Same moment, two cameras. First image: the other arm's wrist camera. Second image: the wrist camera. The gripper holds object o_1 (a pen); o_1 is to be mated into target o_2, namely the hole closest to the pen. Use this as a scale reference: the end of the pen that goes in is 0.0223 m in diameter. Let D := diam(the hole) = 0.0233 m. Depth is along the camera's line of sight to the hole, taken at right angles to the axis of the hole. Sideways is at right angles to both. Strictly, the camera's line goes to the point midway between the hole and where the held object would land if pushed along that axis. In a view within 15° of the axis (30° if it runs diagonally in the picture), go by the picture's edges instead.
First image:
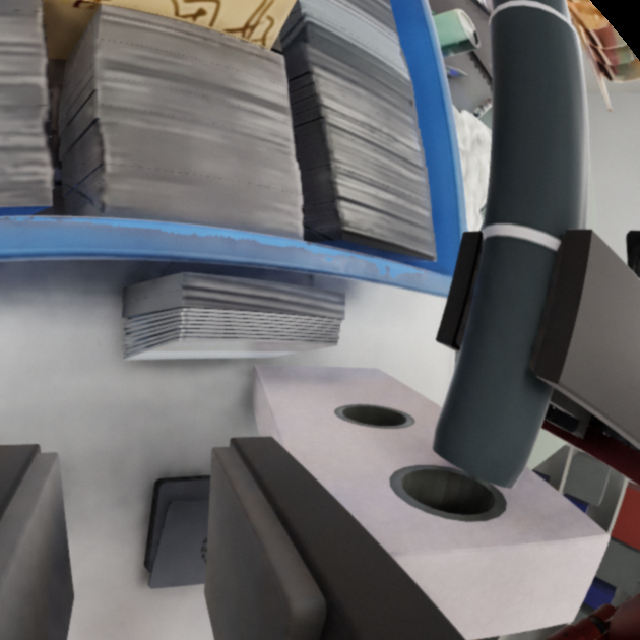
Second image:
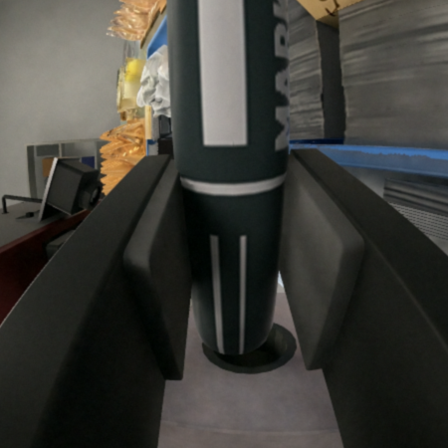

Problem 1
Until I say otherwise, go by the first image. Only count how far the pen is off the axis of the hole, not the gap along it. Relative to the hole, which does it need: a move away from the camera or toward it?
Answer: away
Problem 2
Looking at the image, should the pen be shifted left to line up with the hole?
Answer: Yes
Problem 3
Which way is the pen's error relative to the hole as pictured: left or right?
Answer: Right
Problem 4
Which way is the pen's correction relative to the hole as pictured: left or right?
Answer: Left
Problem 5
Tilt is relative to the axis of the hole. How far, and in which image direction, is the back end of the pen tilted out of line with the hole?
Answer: 11° to the right
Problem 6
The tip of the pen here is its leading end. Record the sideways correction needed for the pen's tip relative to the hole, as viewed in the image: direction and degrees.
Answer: Right, 11°
